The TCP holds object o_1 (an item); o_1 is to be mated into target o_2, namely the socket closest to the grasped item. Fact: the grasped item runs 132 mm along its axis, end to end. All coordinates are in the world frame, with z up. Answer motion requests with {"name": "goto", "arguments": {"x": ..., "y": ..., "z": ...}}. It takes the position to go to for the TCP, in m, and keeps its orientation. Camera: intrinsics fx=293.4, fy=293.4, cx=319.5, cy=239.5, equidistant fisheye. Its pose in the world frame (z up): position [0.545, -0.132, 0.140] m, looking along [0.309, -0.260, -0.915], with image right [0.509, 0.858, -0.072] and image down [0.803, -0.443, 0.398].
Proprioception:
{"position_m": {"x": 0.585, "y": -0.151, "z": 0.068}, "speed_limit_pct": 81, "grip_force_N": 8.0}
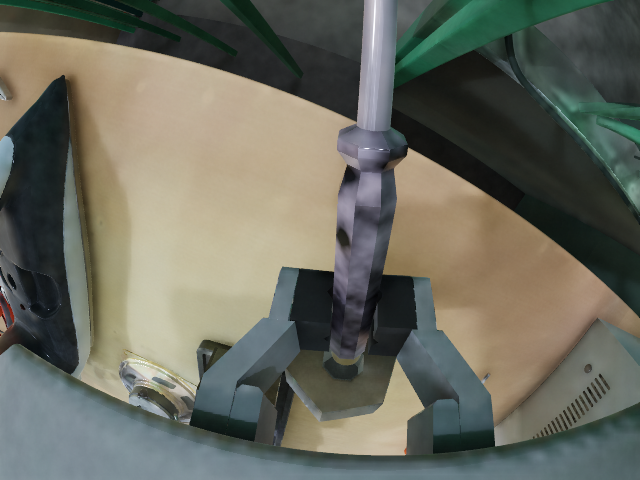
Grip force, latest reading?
8.0 N
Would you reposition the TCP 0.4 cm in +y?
{"name": "goto", "arguments": {"x": 0.585, "y": -0.147, "z": 0.068}}
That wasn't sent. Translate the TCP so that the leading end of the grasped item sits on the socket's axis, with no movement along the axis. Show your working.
Now at {"x": 0.585, "y": -0.151, "z": 0.068}
Move by {"x": 0.000, "y": 0.000, "z": -0.001}
x: 0.585 + 0.000 = 0.585
y: -0.151 + 0.000 = -0.151
z: 0.068 - 0.001 = 0.067
Answer: {"name": "goto", "arguments": {"x": 0.585, "y": -0.151, "z": 0.067}}
